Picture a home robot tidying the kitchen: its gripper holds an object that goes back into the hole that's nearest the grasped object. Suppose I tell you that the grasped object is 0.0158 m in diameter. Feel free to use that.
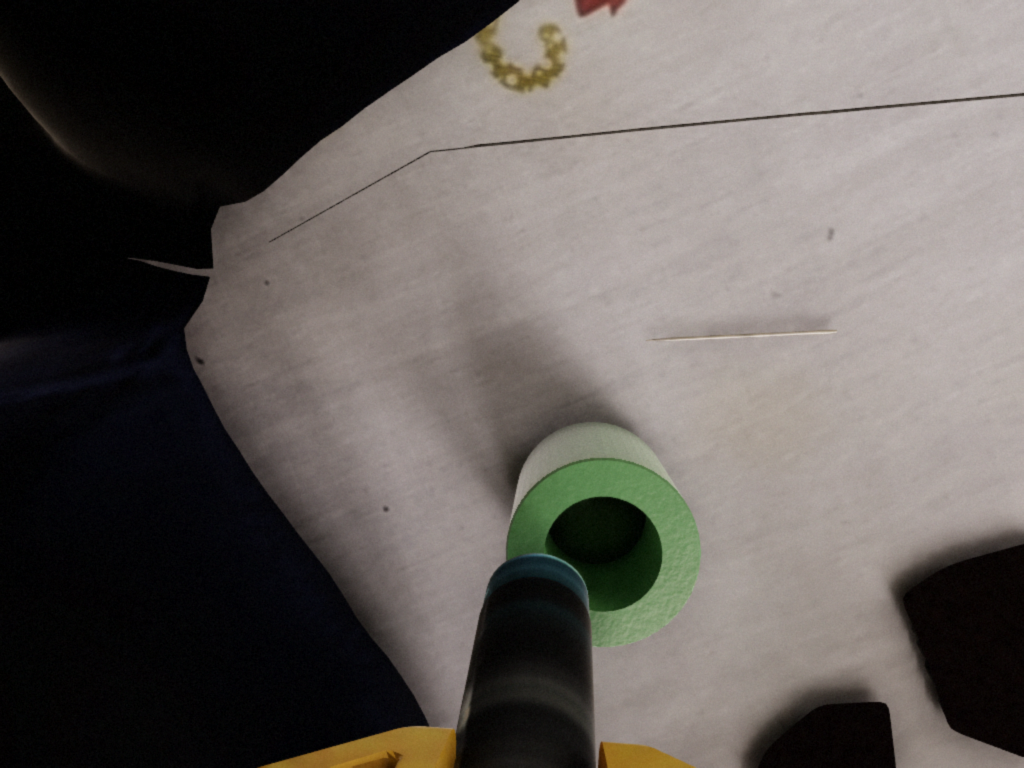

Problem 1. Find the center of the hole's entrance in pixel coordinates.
[602, 554]
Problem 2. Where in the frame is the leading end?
[537, 597]
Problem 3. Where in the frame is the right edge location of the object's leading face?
[588, 596]
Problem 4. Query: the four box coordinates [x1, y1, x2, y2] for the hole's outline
[544, 496, 662, 611]
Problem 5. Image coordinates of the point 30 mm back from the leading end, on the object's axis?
[524, 749]
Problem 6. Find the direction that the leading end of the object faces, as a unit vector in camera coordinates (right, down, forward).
[0.07, -0.34, 0.94]
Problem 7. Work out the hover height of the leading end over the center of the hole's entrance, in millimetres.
9.5 mm
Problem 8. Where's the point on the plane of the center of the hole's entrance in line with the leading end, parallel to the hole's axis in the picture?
[538, 576]
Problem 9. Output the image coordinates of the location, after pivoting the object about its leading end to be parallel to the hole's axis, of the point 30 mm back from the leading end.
[531, 690]
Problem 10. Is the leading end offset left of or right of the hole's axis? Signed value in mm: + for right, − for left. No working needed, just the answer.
-10.2
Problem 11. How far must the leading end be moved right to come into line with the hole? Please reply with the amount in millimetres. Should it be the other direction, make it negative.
10.2
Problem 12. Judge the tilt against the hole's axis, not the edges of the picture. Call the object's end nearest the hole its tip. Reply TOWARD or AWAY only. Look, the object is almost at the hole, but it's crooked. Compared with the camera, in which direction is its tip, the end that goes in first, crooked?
TOWARD
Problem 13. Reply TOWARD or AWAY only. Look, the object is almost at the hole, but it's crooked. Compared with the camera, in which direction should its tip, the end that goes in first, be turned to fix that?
AWAY
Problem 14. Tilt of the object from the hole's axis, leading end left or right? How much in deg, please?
right, 2 degrees
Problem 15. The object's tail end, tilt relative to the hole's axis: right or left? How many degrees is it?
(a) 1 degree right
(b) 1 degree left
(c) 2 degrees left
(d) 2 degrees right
c
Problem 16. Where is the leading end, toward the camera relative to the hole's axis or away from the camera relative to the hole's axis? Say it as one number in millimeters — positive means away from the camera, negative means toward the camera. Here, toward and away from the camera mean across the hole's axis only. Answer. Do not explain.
3.1
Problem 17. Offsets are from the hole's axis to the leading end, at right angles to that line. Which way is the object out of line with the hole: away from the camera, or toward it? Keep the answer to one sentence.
It is out of line away from the camera.
